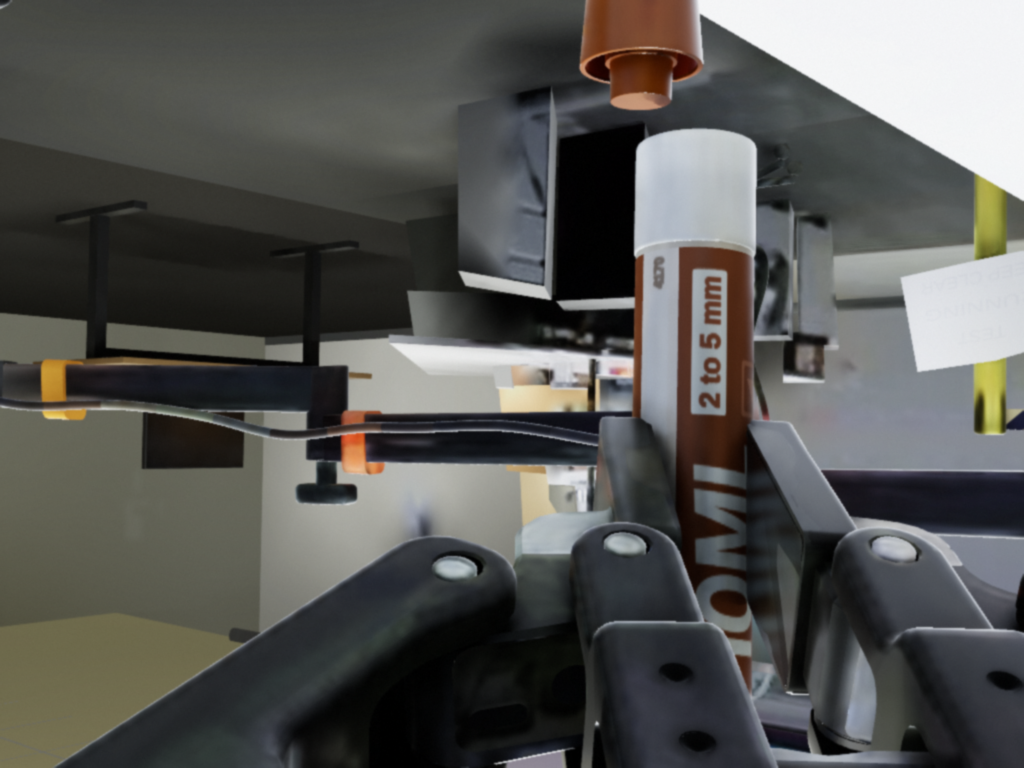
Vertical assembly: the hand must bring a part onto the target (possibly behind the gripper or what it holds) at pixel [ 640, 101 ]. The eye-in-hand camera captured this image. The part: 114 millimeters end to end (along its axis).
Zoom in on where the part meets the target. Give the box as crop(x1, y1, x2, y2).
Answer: crop(560, 30, 890, 360)
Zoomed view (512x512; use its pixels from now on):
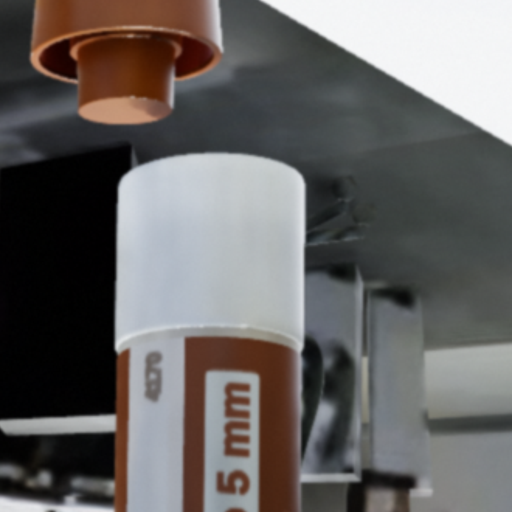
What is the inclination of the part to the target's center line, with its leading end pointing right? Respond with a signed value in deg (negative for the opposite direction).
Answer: 0
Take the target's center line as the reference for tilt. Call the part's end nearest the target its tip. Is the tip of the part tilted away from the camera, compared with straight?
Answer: Yes
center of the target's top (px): [125, 111]
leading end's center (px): [210, 184]
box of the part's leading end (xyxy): [118, 151, 303, 213]
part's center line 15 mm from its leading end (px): [208, 334]
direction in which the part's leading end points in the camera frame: [0.03, -0.99, 0.14]
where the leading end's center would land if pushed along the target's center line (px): [211, 108]
